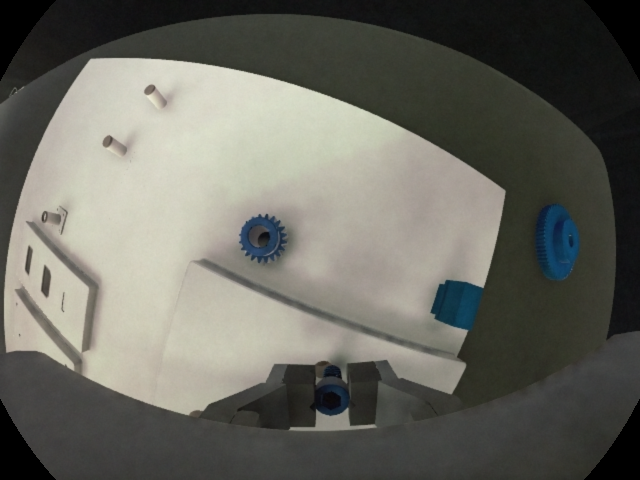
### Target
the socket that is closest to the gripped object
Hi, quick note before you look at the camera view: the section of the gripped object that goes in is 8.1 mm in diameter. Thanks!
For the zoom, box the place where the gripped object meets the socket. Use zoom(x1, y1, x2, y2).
zoom(280, 340, 380, 440)
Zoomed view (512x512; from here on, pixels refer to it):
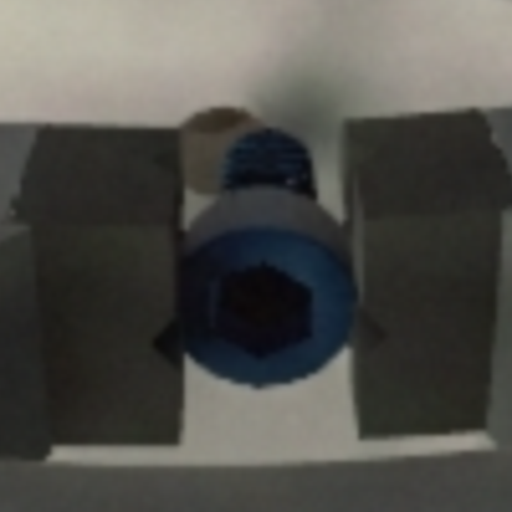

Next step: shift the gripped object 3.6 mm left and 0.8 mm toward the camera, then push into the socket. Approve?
No. Swing the gripped object's tail end 6 degrees right and 7 degrees away from the camera, pivoting on its leading end. Then make that move, and push it straight in.
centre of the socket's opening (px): (222, 153)
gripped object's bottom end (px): (268, 168)
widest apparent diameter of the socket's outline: 103 px
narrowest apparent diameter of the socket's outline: 88 px
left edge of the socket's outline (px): (171, 163)
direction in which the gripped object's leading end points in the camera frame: [0.06, 0.18, 0.98]
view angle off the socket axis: 26 degrees
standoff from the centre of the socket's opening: 3.4 mm
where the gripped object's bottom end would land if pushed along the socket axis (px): (263, 152)
